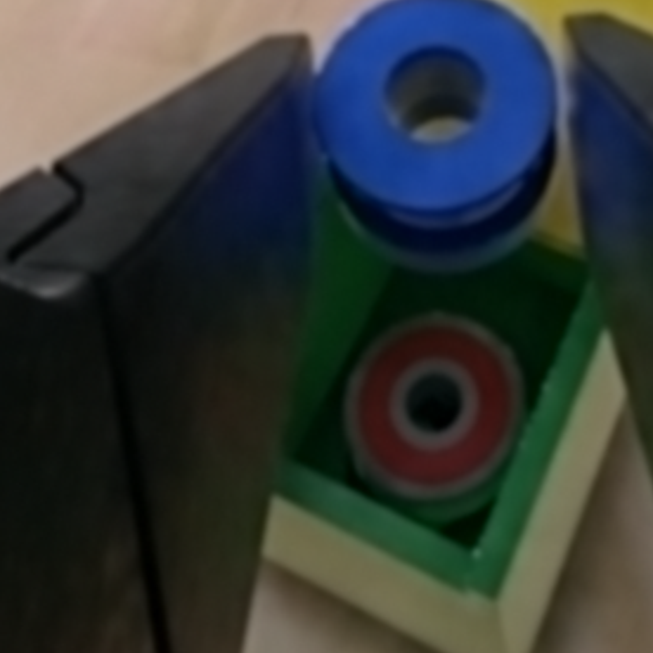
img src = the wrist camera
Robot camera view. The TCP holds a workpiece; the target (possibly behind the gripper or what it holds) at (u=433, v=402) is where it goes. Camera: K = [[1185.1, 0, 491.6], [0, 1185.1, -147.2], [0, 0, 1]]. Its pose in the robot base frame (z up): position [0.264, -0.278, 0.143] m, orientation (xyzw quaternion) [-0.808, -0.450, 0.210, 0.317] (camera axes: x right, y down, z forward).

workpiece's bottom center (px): (446, 162)
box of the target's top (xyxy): [342, 311, 526, 503]
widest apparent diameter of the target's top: 192 px
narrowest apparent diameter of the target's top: 181 px
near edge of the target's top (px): (451, 500)
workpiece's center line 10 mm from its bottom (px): (438, 113)
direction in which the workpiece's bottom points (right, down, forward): [0.04, 0.62, 0.79]

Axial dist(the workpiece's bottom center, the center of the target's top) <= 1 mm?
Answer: no
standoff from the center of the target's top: 31.3 mm
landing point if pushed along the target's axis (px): (469, 310)

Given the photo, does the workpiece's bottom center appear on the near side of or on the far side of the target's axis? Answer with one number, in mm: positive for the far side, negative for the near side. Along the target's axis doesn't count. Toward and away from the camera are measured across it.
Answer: 8.5

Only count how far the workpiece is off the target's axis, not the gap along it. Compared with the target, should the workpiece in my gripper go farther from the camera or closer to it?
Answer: It should go closer to the camera.

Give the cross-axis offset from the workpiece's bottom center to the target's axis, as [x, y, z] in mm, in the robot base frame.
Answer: [6.4, -7.9, 0.0]

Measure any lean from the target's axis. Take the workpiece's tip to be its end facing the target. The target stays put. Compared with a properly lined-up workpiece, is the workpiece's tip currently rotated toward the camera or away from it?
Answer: The tip is rotated 7° away from the camera.

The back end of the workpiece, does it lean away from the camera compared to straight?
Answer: No

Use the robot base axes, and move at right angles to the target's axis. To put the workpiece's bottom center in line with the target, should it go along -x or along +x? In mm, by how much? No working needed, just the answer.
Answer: +x, 6.4 mm

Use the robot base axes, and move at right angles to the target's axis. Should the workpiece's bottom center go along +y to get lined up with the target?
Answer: no

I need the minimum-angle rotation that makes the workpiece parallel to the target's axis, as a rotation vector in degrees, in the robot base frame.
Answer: [-2, -6, 0]
